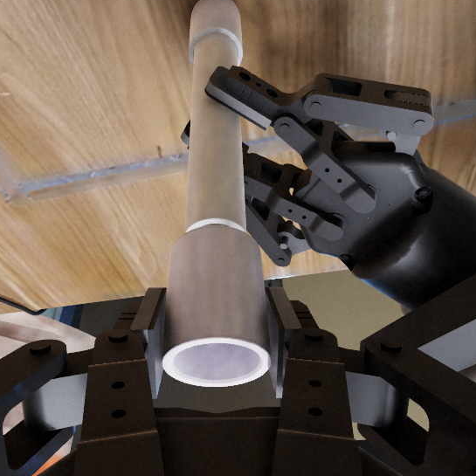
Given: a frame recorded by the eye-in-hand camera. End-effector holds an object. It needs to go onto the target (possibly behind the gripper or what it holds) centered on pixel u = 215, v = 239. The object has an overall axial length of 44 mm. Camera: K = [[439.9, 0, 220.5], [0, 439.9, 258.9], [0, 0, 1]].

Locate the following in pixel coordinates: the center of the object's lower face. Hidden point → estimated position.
[215, 255]
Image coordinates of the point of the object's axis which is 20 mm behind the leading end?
[215, 300]
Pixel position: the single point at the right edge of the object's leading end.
[260, 255]
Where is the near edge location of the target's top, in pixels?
[215, 219]
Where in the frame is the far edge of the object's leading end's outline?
[215, 282]
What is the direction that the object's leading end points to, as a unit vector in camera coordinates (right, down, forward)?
[-0.02, -0.78, 0.63]
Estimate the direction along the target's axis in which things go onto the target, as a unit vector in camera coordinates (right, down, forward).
[0.00, -0.81, 0.58]
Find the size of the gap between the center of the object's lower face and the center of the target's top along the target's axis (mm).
20.6
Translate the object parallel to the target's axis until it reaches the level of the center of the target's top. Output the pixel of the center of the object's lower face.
[215, 214]
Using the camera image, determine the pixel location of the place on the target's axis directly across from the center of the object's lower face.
[215, 279]
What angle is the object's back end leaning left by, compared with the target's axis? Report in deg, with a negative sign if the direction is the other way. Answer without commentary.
-1
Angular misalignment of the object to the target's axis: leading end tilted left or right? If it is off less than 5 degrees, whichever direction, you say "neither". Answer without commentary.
neither
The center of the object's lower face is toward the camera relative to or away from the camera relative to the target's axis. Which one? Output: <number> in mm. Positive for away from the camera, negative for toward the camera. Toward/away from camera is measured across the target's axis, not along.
-16.4
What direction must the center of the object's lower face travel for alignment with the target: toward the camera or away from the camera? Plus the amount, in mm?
16.4 mm away
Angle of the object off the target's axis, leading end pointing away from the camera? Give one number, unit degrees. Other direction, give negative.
3
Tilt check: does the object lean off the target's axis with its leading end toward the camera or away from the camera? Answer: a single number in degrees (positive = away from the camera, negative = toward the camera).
3
